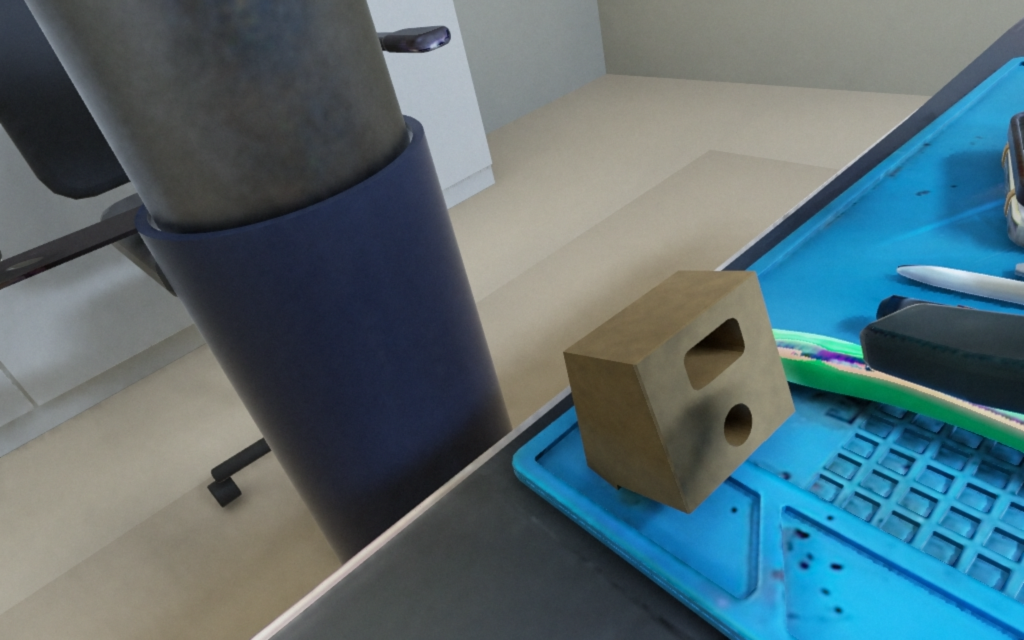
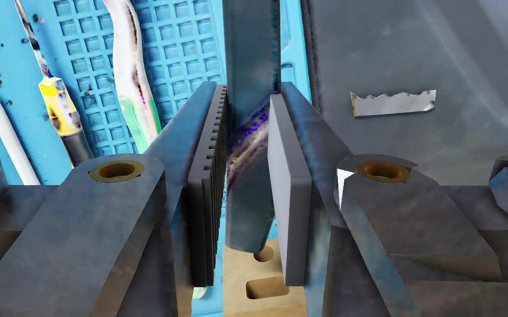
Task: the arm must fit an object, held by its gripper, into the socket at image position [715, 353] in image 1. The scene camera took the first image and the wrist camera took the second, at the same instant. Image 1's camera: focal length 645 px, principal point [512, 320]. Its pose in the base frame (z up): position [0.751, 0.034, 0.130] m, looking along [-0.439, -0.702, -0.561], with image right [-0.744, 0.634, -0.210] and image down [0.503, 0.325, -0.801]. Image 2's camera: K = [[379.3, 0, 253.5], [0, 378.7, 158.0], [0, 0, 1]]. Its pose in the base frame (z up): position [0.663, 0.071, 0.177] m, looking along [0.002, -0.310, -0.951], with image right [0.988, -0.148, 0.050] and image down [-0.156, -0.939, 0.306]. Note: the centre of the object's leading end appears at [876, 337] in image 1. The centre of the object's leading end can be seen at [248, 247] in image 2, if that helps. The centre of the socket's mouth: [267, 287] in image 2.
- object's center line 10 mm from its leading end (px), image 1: [934, 347]
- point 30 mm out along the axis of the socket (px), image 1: [851, 372]
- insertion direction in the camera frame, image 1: [-0.54, -0.07, 0.84]
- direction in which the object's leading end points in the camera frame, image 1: [-0.44, -0.14, 0.89]
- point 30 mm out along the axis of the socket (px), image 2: [259, 241]
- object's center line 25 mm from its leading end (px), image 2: [248, 196]
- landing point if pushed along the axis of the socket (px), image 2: [258, 299]
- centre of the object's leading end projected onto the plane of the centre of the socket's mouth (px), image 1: [720, 323]
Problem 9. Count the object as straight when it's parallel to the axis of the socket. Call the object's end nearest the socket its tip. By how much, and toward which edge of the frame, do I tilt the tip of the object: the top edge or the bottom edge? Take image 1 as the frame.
5° toward the bottom edge
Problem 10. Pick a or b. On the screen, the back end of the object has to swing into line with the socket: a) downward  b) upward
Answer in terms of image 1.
b
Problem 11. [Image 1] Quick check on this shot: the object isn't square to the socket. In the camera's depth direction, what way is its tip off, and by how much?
Away from the camera, 6°
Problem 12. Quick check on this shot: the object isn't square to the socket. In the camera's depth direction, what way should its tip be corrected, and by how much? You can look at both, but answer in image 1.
Toward the camera, 6°
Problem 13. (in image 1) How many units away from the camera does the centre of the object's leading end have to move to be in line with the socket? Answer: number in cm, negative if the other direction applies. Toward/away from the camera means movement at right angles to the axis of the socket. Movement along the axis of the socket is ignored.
-0.06
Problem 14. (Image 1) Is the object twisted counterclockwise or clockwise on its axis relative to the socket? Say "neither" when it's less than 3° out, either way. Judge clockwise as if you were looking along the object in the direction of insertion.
clockwise
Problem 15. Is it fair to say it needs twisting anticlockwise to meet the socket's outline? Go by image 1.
Yes
